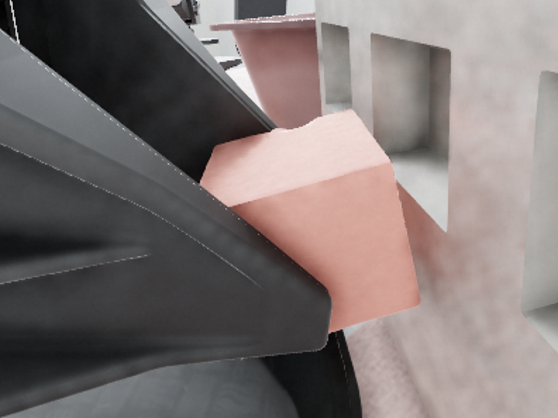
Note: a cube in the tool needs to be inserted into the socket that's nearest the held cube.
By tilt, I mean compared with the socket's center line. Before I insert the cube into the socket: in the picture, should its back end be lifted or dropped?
Lifted
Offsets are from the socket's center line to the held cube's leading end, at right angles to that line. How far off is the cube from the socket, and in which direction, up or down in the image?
15.2 mm down
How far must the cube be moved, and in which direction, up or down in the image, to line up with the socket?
15.2 mm up
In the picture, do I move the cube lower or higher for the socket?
Move it higher in the picture.
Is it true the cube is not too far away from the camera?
No
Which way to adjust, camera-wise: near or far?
Near.
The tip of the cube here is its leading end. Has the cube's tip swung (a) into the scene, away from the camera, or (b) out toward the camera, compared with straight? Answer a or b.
b
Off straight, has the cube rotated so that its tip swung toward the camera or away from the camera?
Toward the camera
